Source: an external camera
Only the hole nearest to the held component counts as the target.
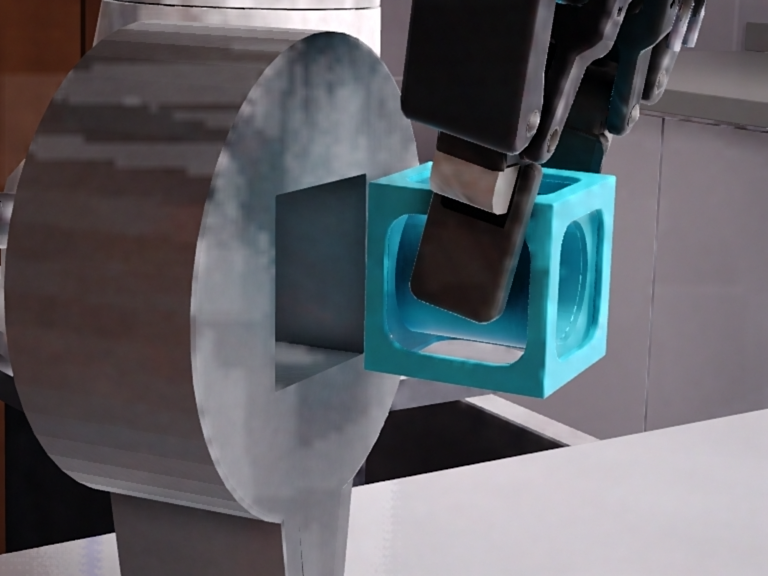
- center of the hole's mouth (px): (322, 278)
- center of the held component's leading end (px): (404, 260)
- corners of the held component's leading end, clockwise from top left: (367, 182), (443, 150), (437, 330), (362, 376)
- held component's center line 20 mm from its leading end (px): (481, 270)
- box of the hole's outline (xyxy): [274, 166, 366, 398]
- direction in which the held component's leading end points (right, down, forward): [-0.91, -0.13, 0.40]
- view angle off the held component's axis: 67°
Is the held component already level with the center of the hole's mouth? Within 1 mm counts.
no
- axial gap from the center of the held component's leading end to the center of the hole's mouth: 17.5 mm
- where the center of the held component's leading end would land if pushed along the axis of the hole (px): (339, 252)
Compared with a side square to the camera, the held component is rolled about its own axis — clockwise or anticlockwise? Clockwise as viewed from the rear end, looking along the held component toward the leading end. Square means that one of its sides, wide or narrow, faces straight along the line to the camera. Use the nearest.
anticlockwise
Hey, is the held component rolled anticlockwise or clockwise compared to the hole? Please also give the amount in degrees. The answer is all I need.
1° anticlockwise
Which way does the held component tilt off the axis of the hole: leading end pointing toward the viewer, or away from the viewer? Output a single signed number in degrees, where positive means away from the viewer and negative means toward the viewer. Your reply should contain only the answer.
-2
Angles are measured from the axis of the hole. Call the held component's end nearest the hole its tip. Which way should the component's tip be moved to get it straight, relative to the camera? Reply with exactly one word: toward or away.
away
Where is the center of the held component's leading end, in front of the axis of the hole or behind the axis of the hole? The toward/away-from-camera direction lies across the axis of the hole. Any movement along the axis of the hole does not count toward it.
behind
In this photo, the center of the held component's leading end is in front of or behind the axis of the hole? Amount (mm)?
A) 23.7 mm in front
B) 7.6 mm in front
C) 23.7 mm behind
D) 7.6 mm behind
D
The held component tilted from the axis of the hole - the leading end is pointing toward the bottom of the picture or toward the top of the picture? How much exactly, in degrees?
1° up
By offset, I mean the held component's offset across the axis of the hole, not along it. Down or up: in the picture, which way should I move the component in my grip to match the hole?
down
